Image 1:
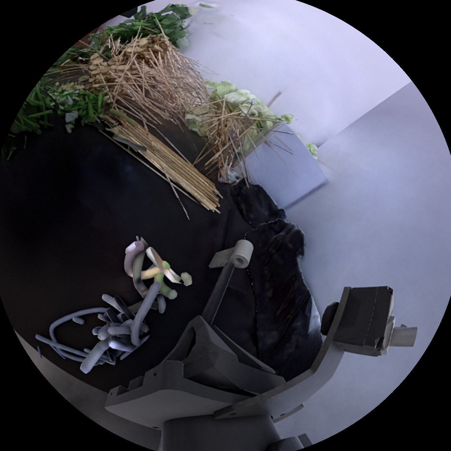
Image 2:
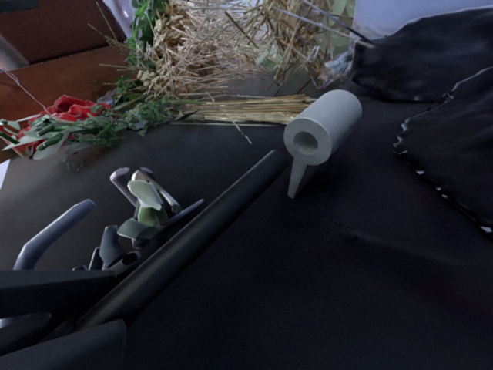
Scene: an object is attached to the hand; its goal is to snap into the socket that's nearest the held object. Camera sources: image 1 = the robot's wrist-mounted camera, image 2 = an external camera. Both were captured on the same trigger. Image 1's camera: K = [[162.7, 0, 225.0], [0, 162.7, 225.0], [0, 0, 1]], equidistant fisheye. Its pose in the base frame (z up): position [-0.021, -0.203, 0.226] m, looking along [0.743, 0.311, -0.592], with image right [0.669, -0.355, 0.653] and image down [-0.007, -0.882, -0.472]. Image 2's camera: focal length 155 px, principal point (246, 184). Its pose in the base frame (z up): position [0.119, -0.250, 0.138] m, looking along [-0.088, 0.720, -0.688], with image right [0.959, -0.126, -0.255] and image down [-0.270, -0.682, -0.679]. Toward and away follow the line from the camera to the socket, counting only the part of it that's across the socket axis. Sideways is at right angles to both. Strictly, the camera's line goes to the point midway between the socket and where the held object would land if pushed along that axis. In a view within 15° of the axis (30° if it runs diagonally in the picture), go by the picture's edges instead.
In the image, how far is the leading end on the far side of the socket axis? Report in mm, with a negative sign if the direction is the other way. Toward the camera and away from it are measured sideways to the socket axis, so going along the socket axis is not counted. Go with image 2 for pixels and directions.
8.4
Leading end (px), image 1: (230, 265)
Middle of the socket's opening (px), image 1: (238, 261)
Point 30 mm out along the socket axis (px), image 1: (232, 278)
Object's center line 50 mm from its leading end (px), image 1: (216, 297)
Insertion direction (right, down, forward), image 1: [0.32, -0.54, 0.78]
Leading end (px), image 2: (279, 160)
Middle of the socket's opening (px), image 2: (305, 143)
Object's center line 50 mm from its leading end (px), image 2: (201, 231)
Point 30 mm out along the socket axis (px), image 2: (265, 181)
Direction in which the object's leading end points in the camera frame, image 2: [0.69, -0.62, 0.37]
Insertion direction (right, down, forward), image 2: [0.69, -0.63, 0.36]
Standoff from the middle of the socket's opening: 11.5 mm
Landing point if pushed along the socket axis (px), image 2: (292, 148)
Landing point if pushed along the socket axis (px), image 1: (232, 259)
